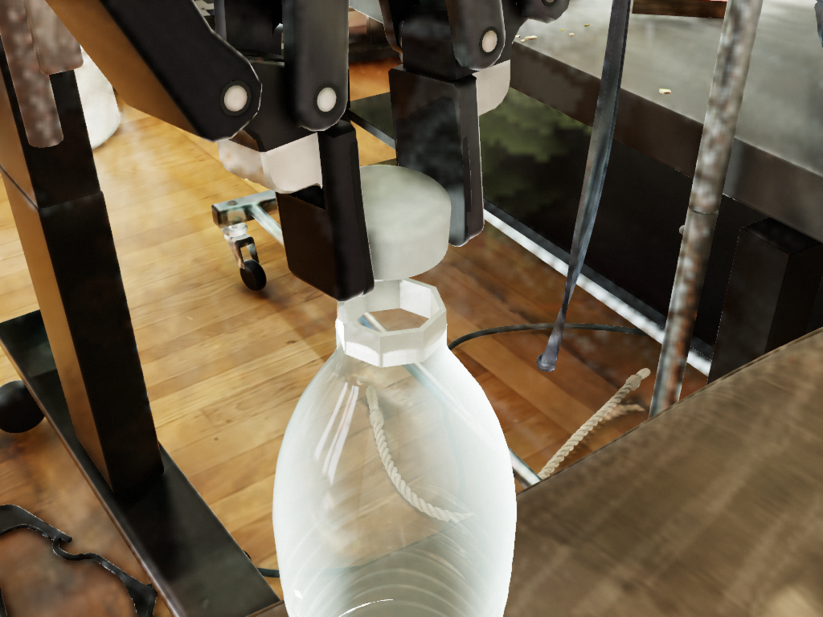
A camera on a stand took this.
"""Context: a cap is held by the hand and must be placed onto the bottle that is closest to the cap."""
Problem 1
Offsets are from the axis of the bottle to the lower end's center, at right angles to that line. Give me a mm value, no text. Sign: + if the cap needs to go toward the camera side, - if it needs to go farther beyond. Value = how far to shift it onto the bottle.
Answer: 9
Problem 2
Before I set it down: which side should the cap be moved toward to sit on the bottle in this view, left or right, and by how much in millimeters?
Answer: Right, 2 millimeters
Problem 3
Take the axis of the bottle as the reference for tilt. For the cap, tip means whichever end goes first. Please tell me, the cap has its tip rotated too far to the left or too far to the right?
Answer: Too far to the left.
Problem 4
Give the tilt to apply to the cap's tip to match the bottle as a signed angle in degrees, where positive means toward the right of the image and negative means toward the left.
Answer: +3°
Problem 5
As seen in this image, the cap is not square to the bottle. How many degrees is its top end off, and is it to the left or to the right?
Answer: 3 degrees, to the right
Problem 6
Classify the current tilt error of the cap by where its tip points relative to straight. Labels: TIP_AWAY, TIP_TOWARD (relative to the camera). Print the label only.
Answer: TIP_AWAY
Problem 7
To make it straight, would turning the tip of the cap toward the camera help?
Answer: Yes
